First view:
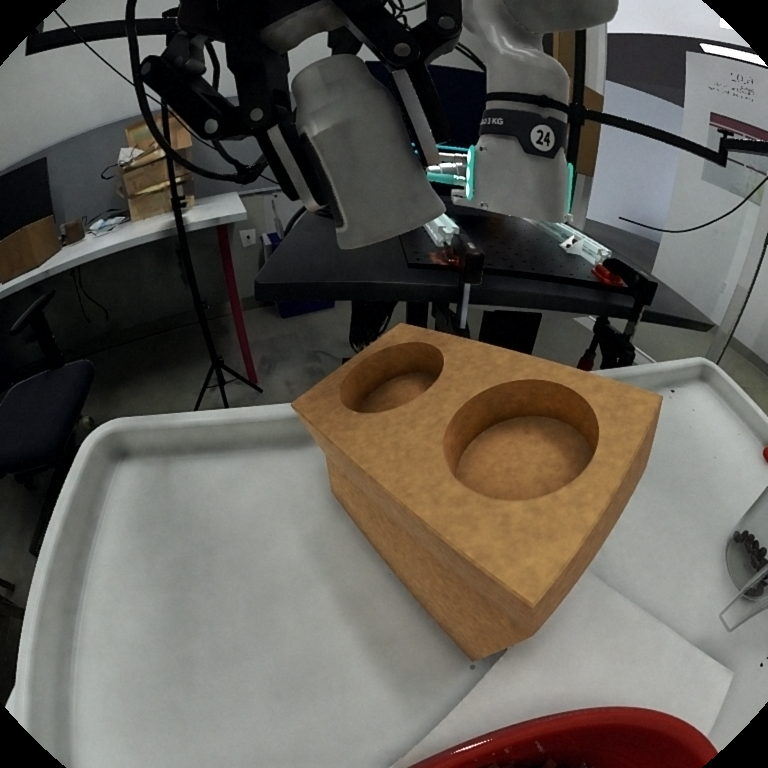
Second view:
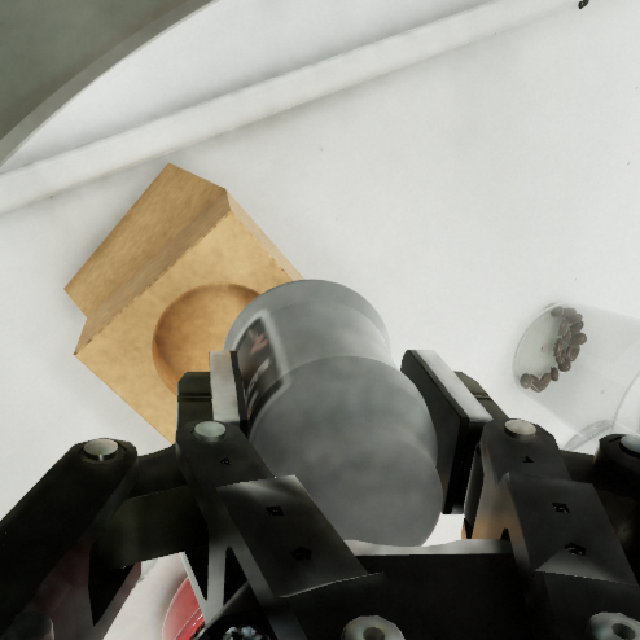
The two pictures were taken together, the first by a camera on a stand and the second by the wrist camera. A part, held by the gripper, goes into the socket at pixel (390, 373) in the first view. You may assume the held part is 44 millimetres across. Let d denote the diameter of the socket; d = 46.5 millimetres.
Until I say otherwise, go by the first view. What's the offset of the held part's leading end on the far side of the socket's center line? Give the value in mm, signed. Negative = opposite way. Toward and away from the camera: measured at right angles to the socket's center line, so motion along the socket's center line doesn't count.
14.3

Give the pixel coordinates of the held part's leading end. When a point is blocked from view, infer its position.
(392, 227)

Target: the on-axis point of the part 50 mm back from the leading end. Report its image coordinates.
(344, 111)

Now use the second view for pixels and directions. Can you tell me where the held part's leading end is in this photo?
(305, 359)

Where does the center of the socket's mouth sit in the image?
(220, 349)

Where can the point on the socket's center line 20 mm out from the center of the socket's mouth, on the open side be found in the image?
(223, 373)

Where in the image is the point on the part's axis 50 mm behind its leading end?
(343, 457)

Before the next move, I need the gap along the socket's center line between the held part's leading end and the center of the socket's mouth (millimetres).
52.9 mm

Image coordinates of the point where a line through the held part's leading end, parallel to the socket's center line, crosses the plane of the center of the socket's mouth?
(282, 295)

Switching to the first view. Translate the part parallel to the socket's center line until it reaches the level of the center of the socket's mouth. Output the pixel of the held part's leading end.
(434, 338)
